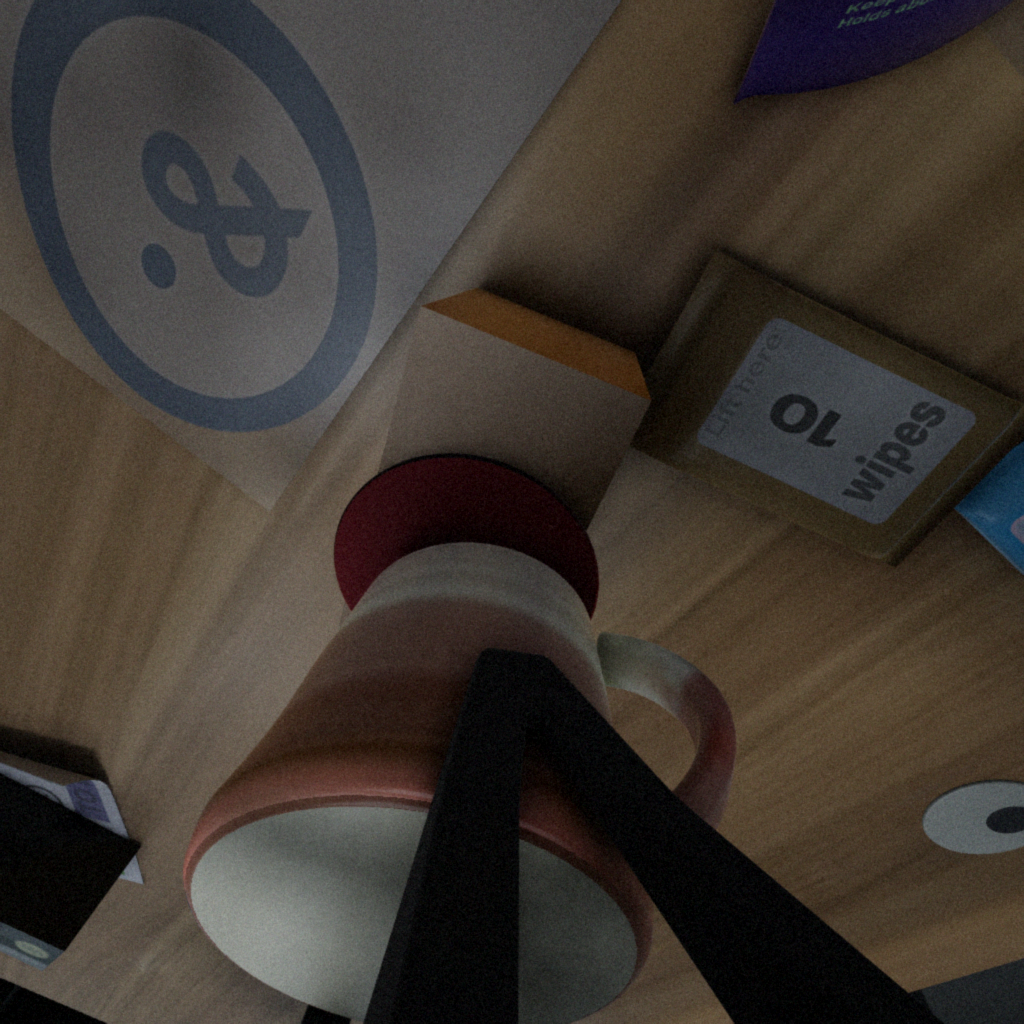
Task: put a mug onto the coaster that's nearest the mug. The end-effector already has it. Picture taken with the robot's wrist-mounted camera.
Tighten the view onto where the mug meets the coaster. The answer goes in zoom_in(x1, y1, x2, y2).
zoom_in(270, 350, 780, 860)
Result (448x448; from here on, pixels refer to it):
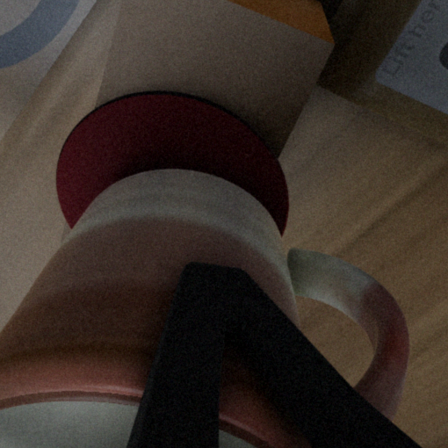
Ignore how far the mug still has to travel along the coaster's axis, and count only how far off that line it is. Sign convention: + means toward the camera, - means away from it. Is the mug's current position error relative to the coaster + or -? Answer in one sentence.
The error is -.
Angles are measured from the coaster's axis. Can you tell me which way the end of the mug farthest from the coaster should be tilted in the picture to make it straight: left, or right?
Left
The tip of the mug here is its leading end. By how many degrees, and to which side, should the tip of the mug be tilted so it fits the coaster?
3.0° to the right
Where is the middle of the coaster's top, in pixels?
(169, 204)
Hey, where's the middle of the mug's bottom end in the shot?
(181, 253)
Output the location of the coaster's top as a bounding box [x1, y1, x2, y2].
[55, 92, 289, 292]
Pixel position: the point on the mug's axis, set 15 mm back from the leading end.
(174, 283)
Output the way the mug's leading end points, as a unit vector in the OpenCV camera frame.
[0.08, -0.47, 0.88]
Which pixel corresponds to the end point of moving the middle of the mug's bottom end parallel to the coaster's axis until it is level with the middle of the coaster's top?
(187, 230)
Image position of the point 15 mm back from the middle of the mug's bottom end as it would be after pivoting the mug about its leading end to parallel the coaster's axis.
(172, 282)
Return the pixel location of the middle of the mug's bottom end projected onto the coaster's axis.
(160, 225)
